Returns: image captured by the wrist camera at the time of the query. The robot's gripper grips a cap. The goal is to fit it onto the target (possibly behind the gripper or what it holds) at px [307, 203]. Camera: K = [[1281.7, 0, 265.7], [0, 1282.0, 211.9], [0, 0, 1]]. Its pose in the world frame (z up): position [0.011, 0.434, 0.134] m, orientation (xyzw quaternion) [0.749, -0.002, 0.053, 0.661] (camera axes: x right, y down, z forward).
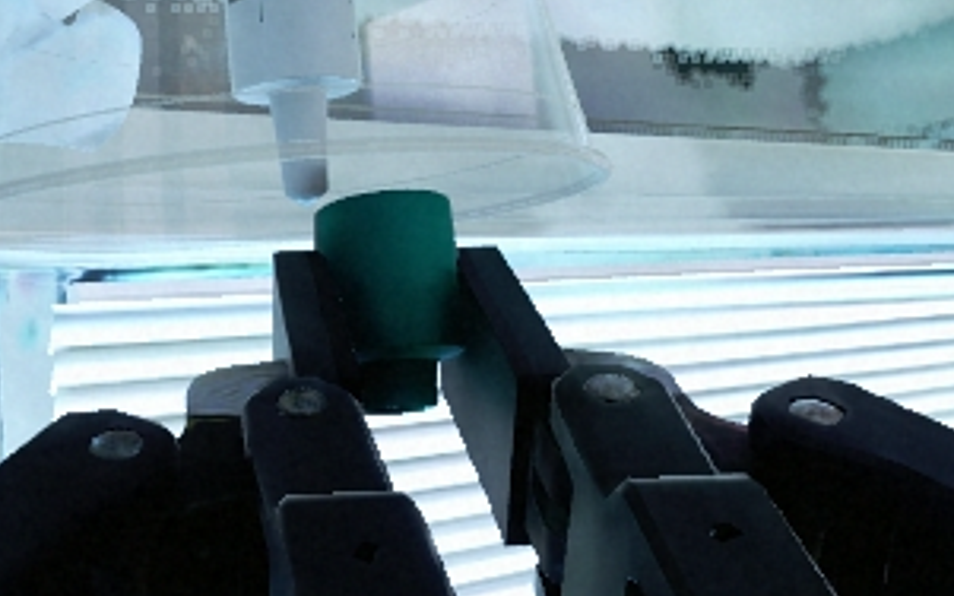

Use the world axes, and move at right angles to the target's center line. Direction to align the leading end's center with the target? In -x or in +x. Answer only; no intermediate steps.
-x
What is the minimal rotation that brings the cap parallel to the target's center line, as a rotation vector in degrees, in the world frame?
[9, 2, 0]
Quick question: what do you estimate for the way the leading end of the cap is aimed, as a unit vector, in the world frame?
[0.04, -0.15, -0.99]
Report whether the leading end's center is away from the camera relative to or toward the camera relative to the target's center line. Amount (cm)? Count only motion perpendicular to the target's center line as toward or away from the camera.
Hard to tell from this view: somewhere between 0.7 cm toward and 0.7 cm away. I'd look again from closer, or from another side.
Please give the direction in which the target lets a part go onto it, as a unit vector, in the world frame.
[0.00, 0.00, -1.00]
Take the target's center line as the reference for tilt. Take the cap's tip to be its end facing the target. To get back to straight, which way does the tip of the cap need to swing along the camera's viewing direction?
Toward the camera
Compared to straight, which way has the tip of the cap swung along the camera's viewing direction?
Away from the camera
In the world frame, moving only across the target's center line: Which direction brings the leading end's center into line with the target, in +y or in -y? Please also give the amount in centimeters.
Hard to tell from this view: probably between 0.8 cm -y and 0.3 cm +y. I'd look again from closer, or from another side.
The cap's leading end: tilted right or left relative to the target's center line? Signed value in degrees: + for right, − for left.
1
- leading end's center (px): (381, 205)
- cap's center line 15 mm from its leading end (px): (390, 316)
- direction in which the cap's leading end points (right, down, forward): [-0.05, -0.96, 0.27]
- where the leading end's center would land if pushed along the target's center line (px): (380, 195)
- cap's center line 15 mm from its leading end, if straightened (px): (391, 318)
